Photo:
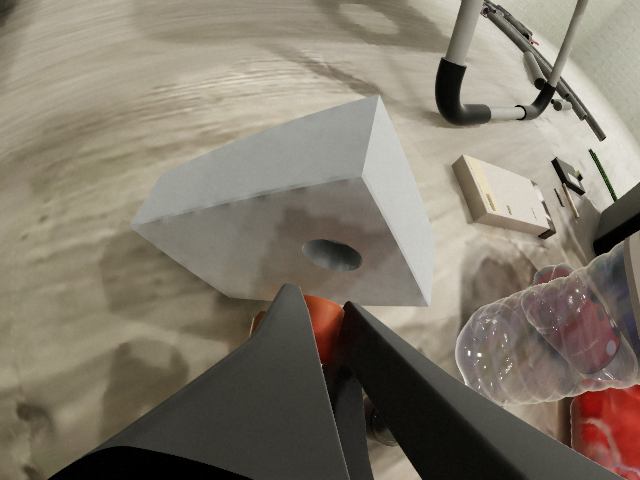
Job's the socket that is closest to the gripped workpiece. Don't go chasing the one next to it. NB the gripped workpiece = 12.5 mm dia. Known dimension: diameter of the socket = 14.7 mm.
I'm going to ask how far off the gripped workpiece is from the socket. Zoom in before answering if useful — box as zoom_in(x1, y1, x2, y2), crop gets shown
zoom_in(250, 210, 400, 360)
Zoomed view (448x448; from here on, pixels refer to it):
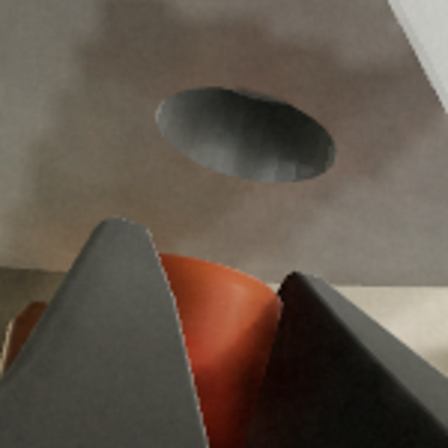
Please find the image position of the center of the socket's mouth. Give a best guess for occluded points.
(245, 138)
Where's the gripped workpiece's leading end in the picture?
(206, 277)
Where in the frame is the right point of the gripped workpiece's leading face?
(285, 298)
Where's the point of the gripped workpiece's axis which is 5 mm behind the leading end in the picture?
(189, 338)
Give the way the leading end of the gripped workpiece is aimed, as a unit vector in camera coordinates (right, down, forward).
[0.25, -0.87, 0.42]
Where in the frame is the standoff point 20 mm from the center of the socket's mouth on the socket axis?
(181, 379)
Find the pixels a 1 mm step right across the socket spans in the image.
12.5
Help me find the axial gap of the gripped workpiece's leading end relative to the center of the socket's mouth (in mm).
11
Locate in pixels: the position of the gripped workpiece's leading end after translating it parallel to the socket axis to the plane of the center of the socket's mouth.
(239, 152)
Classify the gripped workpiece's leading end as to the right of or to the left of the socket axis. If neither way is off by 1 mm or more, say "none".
none
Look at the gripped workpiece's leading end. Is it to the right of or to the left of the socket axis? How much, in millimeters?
0 mm
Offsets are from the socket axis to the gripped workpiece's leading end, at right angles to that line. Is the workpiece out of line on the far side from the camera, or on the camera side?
On the far side from the camera, 3 mm.
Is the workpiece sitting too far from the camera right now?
Yes
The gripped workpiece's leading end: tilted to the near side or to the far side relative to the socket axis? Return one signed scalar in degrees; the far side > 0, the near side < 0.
-5
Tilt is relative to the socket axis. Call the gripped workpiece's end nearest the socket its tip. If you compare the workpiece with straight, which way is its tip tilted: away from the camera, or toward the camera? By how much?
Toward the camera, 5 degrees
